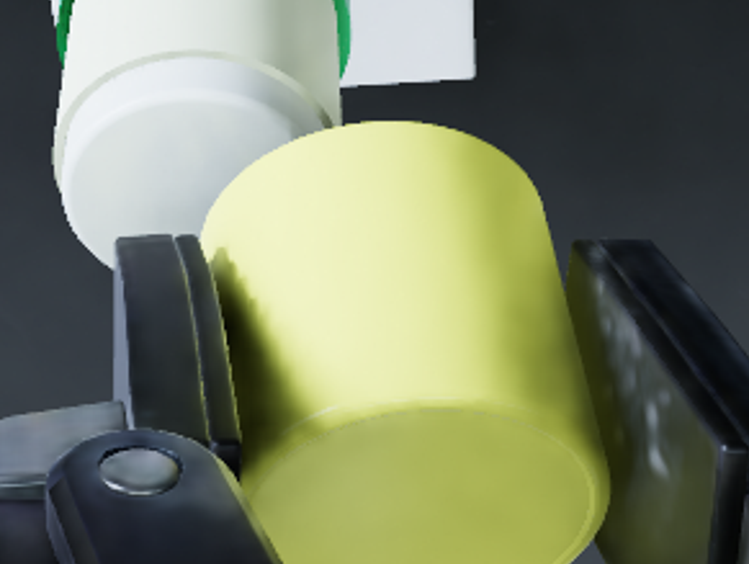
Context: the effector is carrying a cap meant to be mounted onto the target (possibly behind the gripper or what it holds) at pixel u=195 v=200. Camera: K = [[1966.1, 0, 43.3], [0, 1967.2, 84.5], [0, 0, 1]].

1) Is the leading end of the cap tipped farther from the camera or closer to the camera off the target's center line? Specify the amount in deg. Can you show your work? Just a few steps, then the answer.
If it were straight, the cap would be seen about 43° from end-on
It's seen about 48° from end-on
Its rear end leans 48 - 43 = 5° farther from the camera, so its leading end points closer to the camera
=> closer, 5°

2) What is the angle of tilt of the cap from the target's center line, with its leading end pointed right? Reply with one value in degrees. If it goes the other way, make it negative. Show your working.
Leading end at (370, 244)
20 mm back along its center line: (401, 426)
If it were straight, that would be at (380, 413)
The difference has a component of 22.0 px right
At about 12.57 px/mm, that's 22.0 / 12.57 = 1.8 mm
Its rear end leans asin(1.8 / 20) = 5° that way, so its leading end points left
=> -5
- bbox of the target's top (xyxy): [59, 93, 331, 297]
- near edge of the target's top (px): (191, 92)
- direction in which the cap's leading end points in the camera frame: [0.00, -0.67, 0.74]
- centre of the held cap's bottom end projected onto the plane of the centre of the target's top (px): (368, 202)
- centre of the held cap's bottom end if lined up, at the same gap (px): (193, 241)
